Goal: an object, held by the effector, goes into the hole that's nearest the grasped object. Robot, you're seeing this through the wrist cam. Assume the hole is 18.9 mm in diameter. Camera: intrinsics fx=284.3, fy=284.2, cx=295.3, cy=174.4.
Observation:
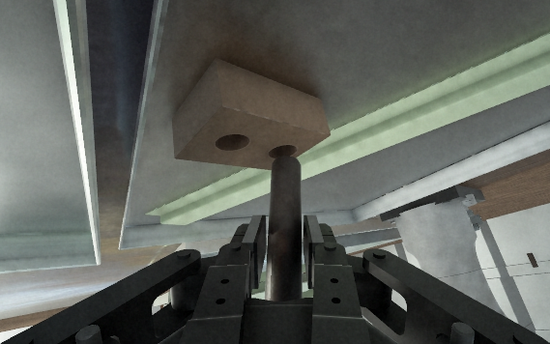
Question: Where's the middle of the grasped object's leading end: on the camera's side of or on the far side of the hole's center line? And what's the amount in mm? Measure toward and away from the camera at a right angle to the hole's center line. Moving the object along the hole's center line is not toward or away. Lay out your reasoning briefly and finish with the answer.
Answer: Leading end at (286, 161), hole at (282, 151)
Gap along the axis ≈ 10.7 mm
Pushed straight in, it lands at (283, 145)
Its miss has a component of 6.0 px towards the camera
Scale that way ≈ 0.67 px/mm
Offset = 6.0 / 0.67 = 9.0 mm
Final answer: camera's side, 9.0 mm
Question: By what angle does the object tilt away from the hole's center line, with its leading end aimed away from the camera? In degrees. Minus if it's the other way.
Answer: 4
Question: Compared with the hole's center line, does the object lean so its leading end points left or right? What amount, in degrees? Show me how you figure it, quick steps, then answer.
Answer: Leading end at (286, 161)
50 mm back along its center line: (284, 245)
If it were straight, that would be at (304, 244)
The difference has a component of 19.1 px left
At about 1.85 px/mm, that's 19.1 / 1.85 = 10.3 mm
Its tail end leans asin(10.3 / 50) = 12° that way, so its leading end points right
Final answer: right, 12°
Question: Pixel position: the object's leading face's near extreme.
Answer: (285, 155)
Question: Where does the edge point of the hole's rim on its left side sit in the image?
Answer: (268, 155)
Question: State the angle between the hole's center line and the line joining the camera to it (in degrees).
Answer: 66°
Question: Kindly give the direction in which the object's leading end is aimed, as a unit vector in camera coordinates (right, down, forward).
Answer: [0.01, -0.92, 0.40]
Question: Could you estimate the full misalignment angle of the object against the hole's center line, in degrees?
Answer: 13°
